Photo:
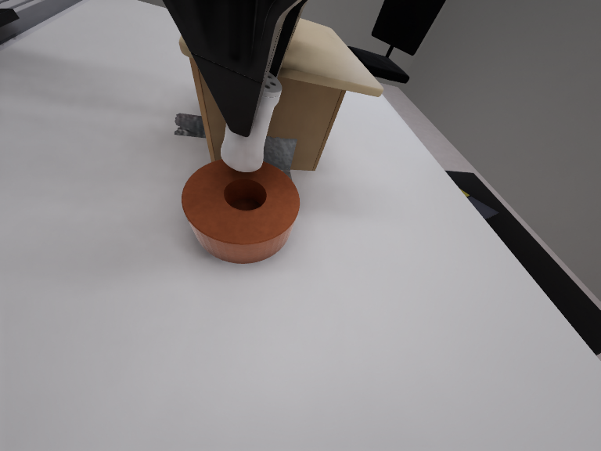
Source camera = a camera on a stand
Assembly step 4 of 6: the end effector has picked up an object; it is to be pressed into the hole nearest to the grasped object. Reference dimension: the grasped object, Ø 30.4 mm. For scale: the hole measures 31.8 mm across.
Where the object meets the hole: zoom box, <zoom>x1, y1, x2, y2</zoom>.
<zoom>190, 120, 310, 240</zoom>
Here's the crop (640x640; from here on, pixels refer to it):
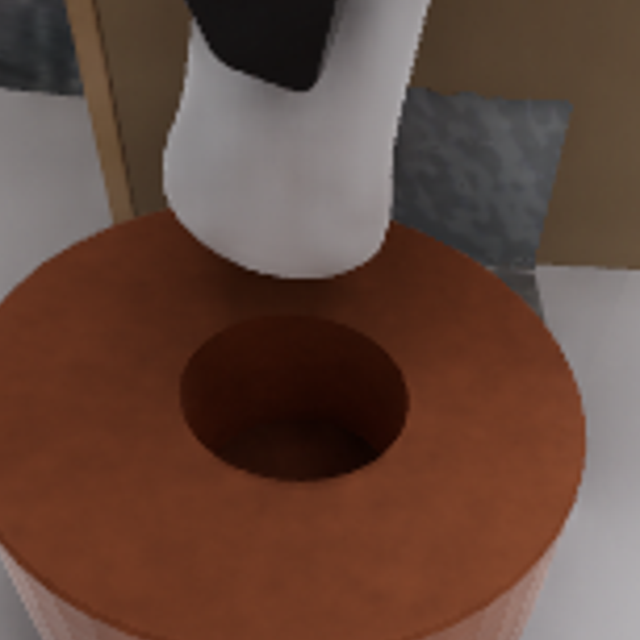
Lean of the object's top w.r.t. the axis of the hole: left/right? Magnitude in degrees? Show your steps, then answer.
Bottom at (278, 207)
10 mm back along its center line: (287, 149)
If it were straight, that would be at (275, 146)
The difference has a component of 11.9 px right
At about 7.79 px/mm, that's 11.9 / 7.79 = 1.5 mm
Its top leans asin(1.5 / 10) = 9° that way, so its bottom points left
=> Right, 9°
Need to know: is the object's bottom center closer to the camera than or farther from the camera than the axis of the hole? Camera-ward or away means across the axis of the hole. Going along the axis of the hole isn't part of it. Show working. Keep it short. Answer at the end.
Bottom at (278, 207), hole at (297, 393)
Gap along the axis ≈ 14.8 mm
Pushed straight in, it lands at (281, 285)
Its miss has a component of 107.5 px farther from the camera
Scale that way ≈ 4.85 px/mm
Offset = 107.5 / 4.85 = 22.2 mm
=> Farther
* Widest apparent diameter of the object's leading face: 227 px
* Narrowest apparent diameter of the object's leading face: 137 px
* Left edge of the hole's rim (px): (179, 391)
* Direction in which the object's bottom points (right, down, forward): [-0.38, 0.51, 0.77]
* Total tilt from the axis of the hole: 9°
